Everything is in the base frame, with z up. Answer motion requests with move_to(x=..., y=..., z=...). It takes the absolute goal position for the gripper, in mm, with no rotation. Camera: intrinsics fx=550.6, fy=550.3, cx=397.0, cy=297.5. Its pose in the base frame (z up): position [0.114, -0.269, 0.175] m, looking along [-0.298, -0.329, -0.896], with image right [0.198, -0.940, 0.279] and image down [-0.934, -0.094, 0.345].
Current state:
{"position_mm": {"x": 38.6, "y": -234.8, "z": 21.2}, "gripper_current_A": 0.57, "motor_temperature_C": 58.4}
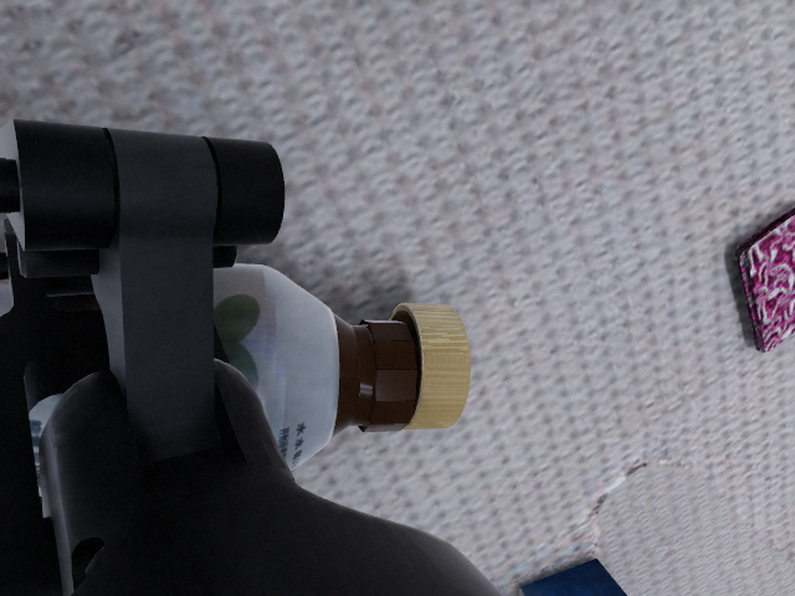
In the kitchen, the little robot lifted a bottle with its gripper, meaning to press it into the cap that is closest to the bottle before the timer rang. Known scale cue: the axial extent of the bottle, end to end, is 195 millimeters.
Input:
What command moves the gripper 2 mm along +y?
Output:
move_to(x=38.6, y=-232.8, z=21.2)
